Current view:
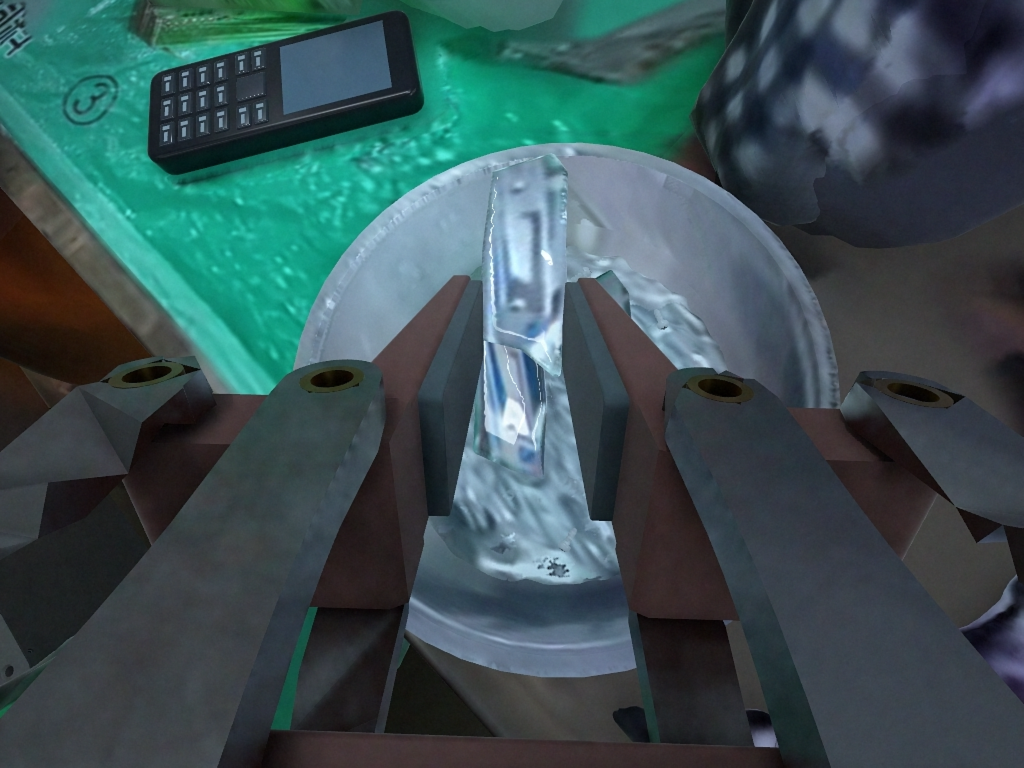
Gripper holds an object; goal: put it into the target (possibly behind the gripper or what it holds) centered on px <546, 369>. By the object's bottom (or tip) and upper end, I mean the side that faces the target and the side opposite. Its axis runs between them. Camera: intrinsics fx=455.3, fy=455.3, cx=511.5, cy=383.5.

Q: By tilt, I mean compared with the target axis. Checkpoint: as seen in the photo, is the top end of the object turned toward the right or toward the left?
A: right
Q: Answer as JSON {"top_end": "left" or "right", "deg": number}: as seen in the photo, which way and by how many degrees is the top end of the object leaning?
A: {"top_end": "right", "deg": 6}
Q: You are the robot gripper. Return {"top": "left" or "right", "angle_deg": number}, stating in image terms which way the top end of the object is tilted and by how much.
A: {"top": "right", "angle_deg": 6}
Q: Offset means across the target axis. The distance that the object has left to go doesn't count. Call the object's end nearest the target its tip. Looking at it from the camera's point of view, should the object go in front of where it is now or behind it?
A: front
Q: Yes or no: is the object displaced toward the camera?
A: No
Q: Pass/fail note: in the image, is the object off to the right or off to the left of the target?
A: Off to the left
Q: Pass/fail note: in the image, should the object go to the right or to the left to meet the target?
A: To the right
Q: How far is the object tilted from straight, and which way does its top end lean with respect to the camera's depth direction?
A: 3 degrees, top end toward the camera
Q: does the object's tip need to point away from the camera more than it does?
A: no
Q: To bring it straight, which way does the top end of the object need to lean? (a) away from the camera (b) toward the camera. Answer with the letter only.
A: a
